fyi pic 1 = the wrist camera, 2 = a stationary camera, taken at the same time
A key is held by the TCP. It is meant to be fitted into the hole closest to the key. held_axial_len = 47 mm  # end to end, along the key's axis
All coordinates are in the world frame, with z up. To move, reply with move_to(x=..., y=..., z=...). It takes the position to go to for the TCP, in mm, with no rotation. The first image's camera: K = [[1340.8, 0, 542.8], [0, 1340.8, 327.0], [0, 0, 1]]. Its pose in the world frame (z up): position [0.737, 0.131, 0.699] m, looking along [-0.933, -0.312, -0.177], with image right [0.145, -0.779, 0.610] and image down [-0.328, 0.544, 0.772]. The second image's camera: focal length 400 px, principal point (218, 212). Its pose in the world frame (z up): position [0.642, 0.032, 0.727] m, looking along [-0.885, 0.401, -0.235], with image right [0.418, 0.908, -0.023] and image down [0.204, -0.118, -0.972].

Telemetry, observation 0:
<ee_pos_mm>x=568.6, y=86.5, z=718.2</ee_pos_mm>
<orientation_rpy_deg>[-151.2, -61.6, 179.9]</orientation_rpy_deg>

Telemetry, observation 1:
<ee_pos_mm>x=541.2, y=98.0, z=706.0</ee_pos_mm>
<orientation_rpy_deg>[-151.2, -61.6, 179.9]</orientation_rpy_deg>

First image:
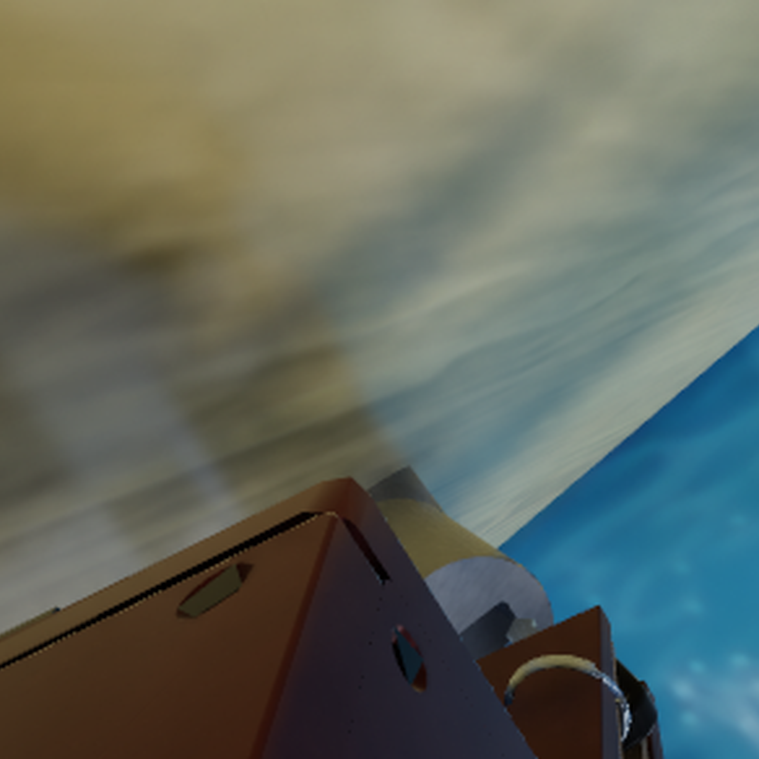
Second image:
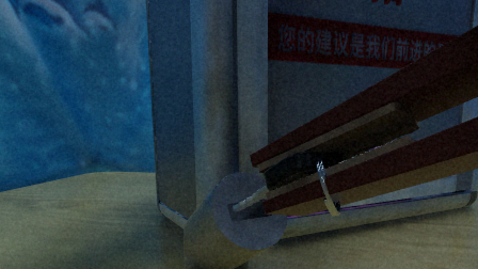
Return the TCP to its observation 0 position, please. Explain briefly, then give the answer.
Now at x=541.2, y=98.0, z=706.0
Move by x=27.4, y=-11.5, z=12.2
x: 541.2 + 27.4 = 568.6
y: 98.0 - 11.5 = 86.5
z: 706.0 + 12.2 = 718.2
Final answer: move_to(x=568.6, y=86.5, z=718.2)

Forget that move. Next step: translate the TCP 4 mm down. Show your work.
Now at x=541.2, y=98.0, z=706.0
Move by x=0.0, y=0.0, z=-4.0
x: 541.2 + 0.0 = 541.2
y: 98.0 + 0.0 = 98.0
z: 706.0 - 4.0 = 702.0
Final answer: move_to(x=541.2, y=98.0, z=702.0)

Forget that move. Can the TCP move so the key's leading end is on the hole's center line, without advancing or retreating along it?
move_to(x=541.2, y=105.9, z=706.0)
